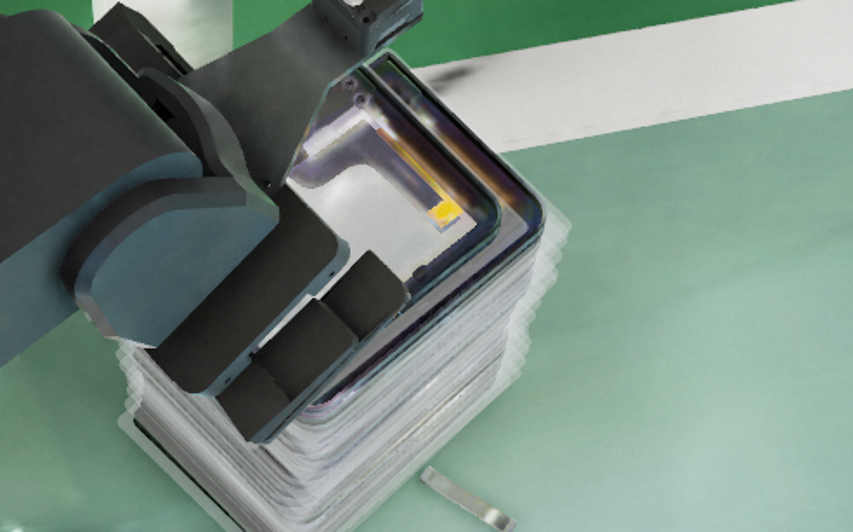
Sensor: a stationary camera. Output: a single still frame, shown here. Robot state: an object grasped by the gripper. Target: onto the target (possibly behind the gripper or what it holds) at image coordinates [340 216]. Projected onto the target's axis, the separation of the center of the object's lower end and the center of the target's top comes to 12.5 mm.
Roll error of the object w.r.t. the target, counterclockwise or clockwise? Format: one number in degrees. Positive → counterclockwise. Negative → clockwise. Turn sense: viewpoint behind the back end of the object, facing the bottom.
-0.7
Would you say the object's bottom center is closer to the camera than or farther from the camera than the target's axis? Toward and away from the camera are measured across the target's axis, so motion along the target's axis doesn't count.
closer
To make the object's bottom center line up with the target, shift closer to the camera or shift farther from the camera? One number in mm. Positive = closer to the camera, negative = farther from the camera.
-15.7
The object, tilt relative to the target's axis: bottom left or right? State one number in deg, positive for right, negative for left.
-0.9
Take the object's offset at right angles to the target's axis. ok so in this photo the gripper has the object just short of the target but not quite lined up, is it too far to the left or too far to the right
too far to the left
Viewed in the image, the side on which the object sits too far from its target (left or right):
Left
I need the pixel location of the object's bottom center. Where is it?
(298, 236)
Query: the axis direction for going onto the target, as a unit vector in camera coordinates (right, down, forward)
[-0.13, 0.47, 0.87]
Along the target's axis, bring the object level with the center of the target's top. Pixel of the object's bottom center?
(297, 252)
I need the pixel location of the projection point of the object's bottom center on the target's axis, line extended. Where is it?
(342, 200)
